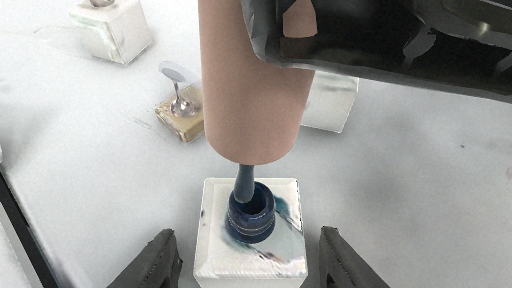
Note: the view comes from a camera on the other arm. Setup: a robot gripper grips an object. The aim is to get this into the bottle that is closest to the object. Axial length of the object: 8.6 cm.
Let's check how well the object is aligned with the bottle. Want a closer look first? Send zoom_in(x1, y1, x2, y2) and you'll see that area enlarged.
zoom_in(190, 150, 300, 260)
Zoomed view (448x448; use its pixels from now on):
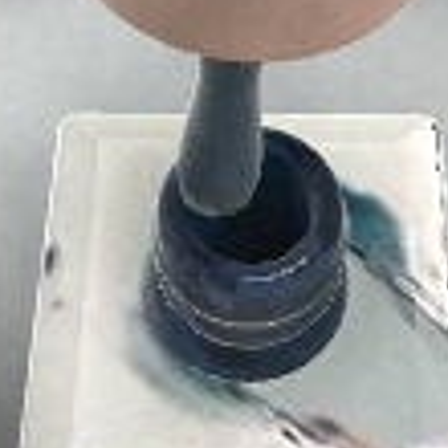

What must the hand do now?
Tilt the object's back end 4° left, pivoting on its bottom. Shift the object 2.1 mm right. Then slide it straight in.

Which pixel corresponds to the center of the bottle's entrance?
(250, 200)

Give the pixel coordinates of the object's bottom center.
(215, 191)

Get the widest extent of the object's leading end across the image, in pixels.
75 px

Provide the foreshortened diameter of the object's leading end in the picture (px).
67 px

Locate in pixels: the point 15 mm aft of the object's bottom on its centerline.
(232, 46)

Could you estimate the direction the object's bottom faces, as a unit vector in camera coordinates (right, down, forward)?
[-0.09, 0.62, 0.78]

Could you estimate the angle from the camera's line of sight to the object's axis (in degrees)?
28°

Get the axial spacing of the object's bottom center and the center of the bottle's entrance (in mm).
2.0 mm

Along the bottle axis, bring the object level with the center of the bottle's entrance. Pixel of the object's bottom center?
(216, 206)
